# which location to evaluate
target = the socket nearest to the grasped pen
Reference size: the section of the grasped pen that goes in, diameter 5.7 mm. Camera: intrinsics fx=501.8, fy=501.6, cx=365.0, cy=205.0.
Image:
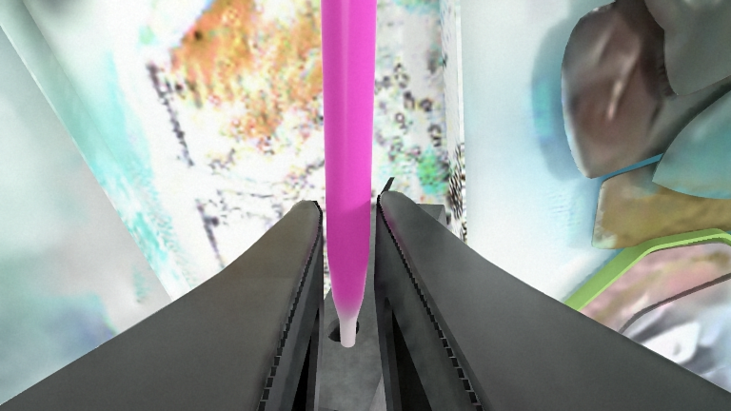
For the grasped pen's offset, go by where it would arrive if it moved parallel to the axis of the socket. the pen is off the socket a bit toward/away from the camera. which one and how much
toward, 6.8 mm
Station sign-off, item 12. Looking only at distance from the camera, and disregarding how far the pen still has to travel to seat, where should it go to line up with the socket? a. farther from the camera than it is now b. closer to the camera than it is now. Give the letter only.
a
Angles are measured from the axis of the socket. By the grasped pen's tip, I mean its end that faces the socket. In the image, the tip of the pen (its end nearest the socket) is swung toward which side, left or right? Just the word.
left
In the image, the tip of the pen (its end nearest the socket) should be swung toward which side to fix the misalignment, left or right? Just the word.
right
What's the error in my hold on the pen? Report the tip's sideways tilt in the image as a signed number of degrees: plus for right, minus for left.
-11°
